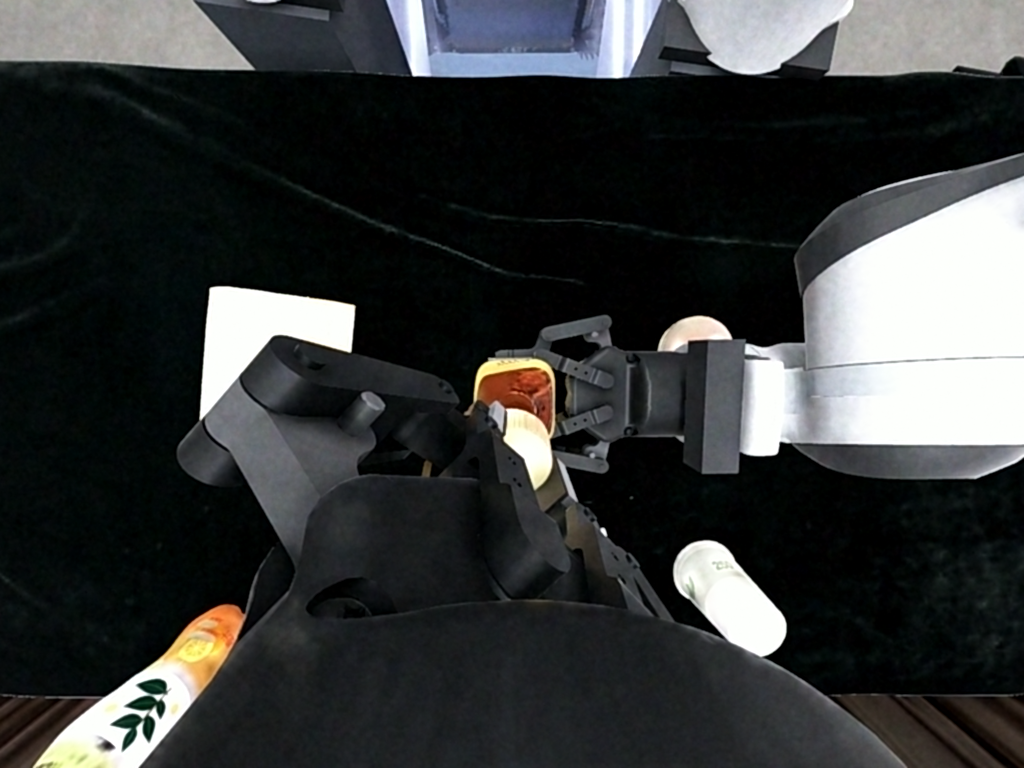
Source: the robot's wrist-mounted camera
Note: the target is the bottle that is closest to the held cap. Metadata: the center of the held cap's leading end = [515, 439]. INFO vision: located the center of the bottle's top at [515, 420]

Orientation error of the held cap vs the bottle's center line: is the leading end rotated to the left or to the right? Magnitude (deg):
1.4° right
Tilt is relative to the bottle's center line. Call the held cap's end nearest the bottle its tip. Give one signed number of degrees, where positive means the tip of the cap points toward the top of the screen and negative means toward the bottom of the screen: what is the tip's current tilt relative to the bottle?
6.8
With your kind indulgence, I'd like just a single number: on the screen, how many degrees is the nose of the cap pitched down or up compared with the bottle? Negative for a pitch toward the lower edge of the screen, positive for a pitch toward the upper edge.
+6.8°
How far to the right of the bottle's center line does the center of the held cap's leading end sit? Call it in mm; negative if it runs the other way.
-0.4
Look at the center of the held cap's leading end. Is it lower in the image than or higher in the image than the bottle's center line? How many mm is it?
4.0 mm lower
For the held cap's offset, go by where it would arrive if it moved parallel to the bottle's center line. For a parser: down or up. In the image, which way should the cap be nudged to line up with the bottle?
up
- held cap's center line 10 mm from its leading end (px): [515, 447]
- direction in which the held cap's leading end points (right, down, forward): [0.02, -0.21, 0.98]
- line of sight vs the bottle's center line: 11.0°
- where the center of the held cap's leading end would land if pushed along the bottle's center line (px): [514, 427]
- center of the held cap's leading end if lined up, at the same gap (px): [516, 431]
